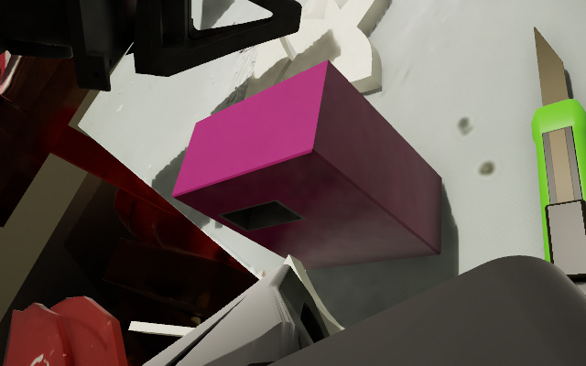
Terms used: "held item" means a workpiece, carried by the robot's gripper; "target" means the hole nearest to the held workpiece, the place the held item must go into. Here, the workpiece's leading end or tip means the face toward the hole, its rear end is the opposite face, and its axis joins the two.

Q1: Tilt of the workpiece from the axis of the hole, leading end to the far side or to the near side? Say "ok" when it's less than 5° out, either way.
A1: Near side
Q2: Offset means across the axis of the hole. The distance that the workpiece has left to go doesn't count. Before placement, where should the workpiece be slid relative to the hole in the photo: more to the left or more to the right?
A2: It should be slid more to the left.
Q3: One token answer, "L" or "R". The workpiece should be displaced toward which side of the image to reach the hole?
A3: L
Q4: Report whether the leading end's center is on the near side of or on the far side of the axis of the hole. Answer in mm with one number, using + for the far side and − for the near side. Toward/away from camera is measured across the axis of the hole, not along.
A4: -5.6
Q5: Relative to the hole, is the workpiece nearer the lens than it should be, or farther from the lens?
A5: Nearer
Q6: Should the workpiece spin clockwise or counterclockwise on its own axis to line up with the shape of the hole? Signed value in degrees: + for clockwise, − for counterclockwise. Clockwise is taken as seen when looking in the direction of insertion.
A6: -17
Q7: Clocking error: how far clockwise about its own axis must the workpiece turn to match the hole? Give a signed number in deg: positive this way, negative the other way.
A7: -17
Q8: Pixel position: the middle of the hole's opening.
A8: (260, 216)
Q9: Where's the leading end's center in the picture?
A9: (295, 257)
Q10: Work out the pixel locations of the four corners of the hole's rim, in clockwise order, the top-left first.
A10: (220, 215), (275, 201), (301, 218), (247, 230)
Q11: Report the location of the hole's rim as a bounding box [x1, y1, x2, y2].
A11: [220, 201, 301, 230]
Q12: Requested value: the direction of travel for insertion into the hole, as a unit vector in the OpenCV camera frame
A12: [0.16, -0.86, 0.48]
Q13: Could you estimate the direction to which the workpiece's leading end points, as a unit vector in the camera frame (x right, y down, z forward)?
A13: [0.12, -0.92, 0.38]
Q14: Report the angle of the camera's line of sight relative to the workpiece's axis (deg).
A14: 77
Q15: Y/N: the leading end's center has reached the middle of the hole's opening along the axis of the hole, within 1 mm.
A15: No
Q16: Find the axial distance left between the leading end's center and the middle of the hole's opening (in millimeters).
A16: 13.7
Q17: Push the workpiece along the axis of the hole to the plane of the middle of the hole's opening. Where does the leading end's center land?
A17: (302, 218)
